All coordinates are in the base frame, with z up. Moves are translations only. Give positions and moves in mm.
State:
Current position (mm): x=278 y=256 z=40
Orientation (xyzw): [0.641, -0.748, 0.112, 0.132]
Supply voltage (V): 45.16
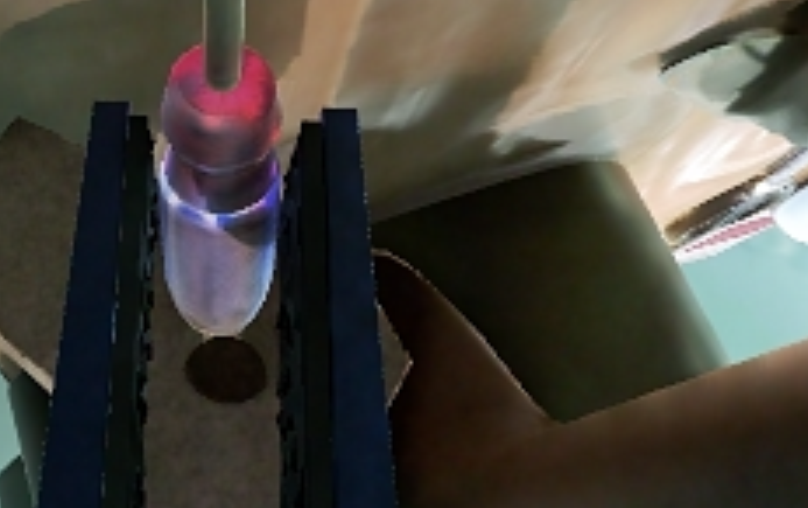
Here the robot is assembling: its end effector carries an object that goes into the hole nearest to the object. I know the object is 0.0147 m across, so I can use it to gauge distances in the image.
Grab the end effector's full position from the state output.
x=278 y=256 z=40
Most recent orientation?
[0.641, -0.748, 0.112, 0.132]
